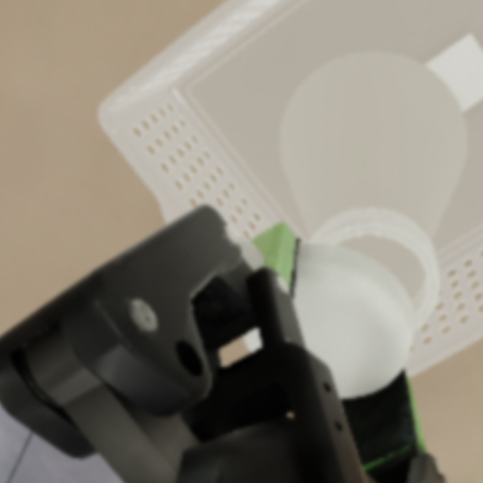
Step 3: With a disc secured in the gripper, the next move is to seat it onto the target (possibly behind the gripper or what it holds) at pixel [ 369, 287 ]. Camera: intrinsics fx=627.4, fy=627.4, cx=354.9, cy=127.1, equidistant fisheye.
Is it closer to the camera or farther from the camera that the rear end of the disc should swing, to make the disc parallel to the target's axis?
closer
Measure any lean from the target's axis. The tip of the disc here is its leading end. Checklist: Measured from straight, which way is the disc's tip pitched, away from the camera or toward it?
The tip is pitched 8° toward the camera.
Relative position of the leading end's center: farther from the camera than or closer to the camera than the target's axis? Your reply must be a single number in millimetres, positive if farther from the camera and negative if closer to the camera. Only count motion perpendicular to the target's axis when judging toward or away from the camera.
5.2
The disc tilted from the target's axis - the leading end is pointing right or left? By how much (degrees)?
9° right
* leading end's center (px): (331, 312)
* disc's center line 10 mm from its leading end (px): (323, 332)
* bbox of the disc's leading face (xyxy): [251, 242, 415, 371]
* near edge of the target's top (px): (375, 223)
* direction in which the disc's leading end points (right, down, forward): [0.21, -0.39, 0.90]
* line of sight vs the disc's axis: 42°
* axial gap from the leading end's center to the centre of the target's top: 8.2 mm
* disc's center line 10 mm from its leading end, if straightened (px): (328, 329)
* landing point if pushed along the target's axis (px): (333, 298)
